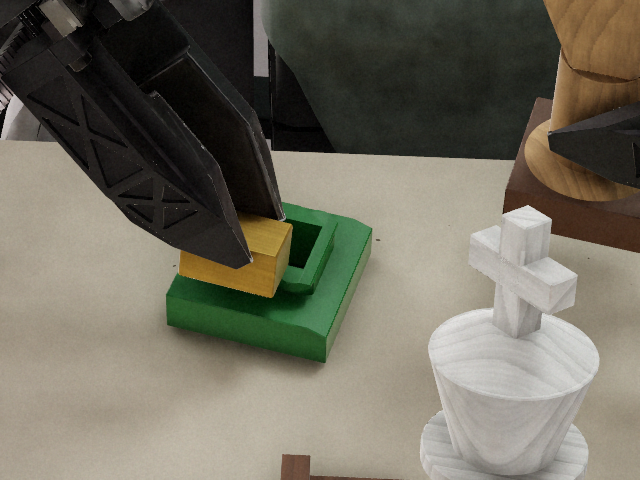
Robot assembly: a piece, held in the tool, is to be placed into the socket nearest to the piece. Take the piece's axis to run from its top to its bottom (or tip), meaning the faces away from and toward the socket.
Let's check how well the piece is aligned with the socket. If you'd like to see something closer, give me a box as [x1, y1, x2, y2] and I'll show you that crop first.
[70, 170, 370, 470]
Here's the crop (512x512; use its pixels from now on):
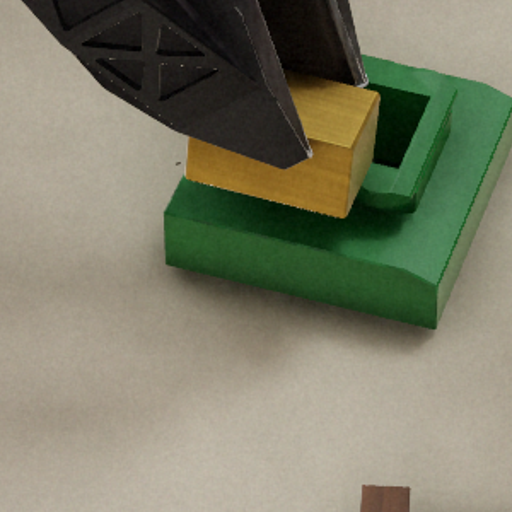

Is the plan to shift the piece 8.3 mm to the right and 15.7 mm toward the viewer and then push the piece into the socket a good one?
No. That move goes the wrong way. Tilt the piece's top 4° to the left and 6° toward the viewer, pivoting on its bottom. Move the piece 8.3 mm to the right and 15.7 mm away from the viewer. Then slide it straight in.

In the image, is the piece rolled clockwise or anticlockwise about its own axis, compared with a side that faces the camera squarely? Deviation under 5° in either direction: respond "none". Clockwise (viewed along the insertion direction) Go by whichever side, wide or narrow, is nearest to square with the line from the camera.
Clockwise
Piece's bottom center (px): (278, 171)
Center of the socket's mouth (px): (332, 113)
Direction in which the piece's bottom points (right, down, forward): [-0.10, 0.79, 0.61]
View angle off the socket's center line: 47°
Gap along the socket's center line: 2.4 mm
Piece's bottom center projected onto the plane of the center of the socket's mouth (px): (278, 182)
